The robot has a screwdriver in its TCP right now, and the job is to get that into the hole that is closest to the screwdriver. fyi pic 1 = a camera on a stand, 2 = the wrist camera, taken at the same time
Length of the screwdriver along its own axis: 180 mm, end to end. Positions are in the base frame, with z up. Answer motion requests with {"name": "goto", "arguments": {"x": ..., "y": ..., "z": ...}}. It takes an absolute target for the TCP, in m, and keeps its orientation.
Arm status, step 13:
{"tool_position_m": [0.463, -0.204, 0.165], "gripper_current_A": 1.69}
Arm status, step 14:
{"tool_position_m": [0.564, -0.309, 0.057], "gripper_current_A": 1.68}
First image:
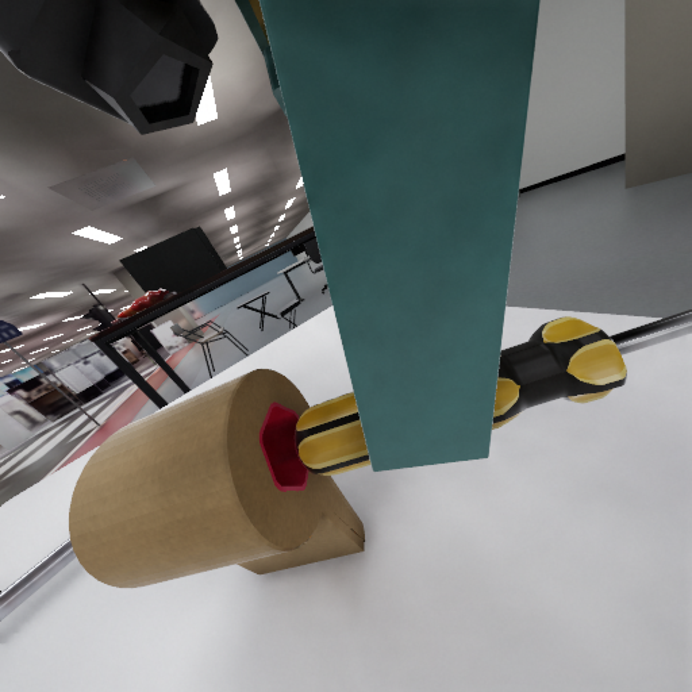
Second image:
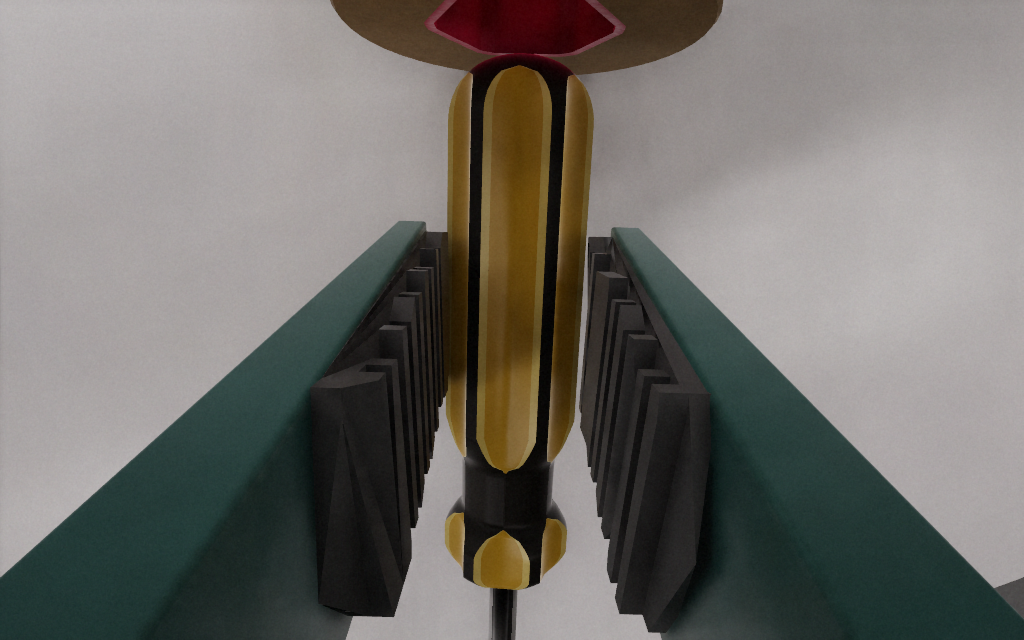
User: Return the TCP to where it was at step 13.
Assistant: {"name": "goto", "arguments": {"x": 0.463, "y": -0.204, "z": 0.165}}
